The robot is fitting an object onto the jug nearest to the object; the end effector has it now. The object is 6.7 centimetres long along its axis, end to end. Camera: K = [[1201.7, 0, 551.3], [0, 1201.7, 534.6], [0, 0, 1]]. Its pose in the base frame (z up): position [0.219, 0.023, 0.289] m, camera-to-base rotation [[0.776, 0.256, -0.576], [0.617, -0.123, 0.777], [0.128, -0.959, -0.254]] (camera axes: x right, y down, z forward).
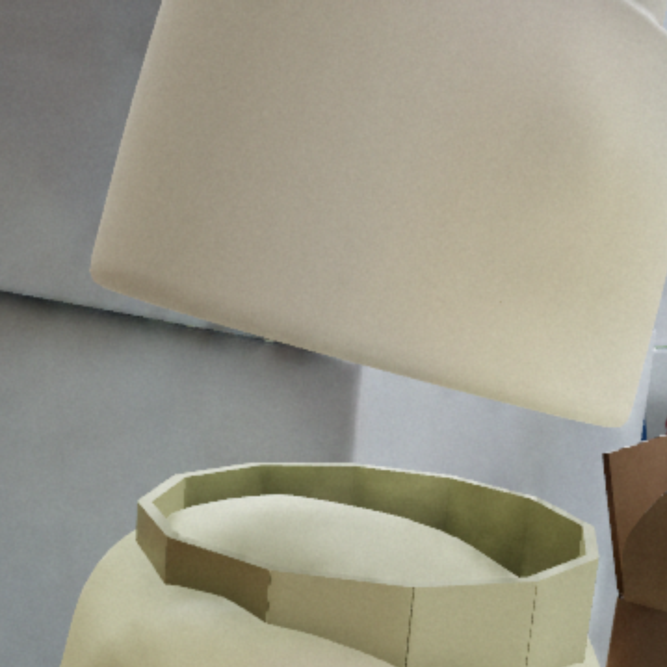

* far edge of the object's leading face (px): [365, 354]
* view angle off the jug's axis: 75 deg
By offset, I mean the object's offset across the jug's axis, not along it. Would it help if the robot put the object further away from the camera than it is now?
Yes
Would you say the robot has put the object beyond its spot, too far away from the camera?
No
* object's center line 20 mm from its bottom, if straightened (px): [384, 166]
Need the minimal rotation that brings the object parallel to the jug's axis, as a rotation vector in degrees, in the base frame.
[11, -2, 0]
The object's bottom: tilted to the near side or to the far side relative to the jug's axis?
near side
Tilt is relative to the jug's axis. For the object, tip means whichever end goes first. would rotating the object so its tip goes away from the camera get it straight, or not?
yes
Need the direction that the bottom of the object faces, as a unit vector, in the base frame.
[-0.03, -0.19, -0.98]
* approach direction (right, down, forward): [-0.13, 0.96, 0.25]
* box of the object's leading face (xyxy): [87, 283, 623, 432]
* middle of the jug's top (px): [378, 514]
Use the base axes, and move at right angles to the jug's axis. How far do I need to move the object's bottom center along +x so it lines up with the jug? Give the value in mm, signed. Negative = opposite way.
0.6
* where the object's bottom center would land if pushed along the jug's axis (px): [352, 516]
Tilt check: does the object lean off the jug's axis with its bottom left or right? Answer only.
left
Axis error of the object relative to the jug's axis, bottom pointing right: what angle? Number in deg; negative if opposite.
-9
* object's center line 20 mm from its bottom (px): [414, 175]
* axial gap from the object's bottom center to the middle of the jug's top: 17.6 mm
